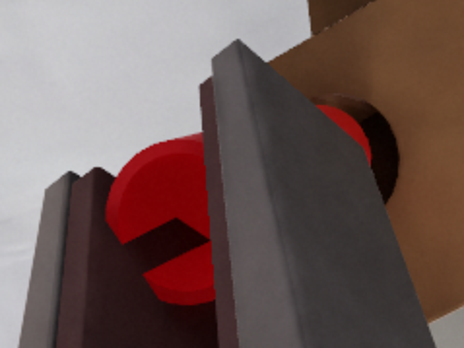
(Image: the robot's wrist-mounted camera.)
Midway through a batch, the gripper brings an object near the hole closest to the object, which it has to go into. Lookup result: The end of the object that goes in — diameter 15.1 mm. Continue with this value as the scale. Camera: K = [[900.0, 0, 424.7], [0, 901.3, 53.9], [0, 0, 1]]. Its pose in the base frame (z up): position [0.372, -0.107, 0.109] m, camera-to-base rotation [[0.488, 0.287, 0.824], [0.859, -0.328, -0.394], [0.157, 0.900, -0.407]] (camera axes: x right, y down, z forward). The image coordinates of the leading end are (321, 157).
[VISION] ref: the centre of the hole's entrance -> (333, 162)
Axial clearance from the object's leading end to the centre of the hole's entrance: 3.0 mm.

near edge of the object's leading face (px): (373, 161)
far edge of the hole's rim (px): (270, 156)
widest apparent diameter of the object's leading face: 107 px
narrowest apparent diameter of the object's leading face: 102 px
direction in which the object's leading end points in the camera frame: [0.18, -0.02, 0.98]
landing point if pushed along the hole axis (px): (329, 158)
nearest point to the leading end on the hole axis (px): (325, 161)

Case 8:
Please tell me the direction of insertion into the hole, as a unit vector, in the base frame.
[0.96, -0.17, -0.21]

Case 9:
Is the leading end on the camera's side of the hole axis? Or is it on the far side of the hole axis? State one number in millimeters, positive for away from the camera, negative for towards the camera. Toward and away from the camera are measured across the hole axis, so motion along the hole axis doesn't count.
0.7

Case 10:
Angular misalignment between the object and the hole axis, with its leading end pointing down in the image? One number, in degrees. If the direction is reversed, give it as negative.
-9

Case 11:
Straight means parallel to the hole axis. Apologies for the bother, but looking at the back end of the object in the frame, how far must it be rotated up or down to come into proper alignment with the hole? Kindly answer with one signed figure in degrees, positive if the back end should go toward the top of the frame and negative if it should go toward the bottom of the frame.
+9°

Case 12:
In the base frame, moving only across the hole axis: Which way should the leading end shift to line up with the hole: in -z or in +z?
+z

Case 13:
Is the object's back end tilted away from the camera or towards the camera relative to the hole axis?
towards

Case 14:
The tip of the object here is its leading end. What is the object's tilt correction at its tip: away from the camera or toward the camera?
The tip needs 8° toward the camera.

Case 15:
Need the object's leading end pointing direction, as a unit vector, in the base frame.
[0.89, -0.23, -0.39]

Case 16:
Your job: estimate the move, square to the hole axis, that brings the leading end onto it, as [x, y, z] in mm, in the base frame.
[0.2, 0.4, 0.7]
